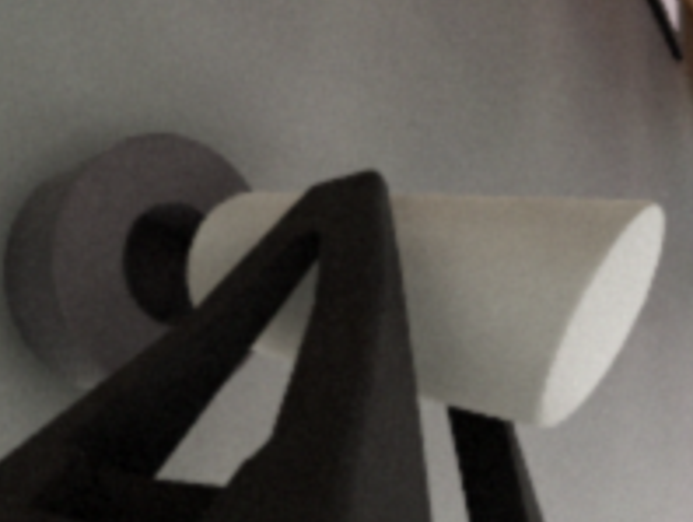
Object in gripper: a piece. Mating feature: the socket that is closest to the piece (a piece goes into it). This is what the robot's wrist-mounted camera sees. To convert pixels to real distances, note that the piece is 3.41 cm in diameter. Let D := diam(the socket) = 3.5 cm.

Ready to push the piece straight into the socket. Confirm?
No. Swing the piece's rear end 10 degrees toward the top of the picture and 4 degrees further from the camera, pivoting on its leading end. Move the piece 4 mm toward the top of the picture and 10 mm further from the camera. Then slide it straight in.
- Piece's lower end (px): [249, 269]
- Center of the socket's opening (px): [177, 263]
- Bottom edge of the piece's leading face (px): [253, 343]
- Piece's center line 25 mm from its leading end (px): [326, 280]
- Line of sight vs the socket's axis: 34 degrees
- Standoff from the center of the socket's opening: 43 mm
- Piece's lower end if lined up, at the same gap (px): [280, 246]
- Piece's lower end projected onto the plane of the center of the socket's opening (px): [149, 282]
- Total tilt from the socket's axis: 11 degrees
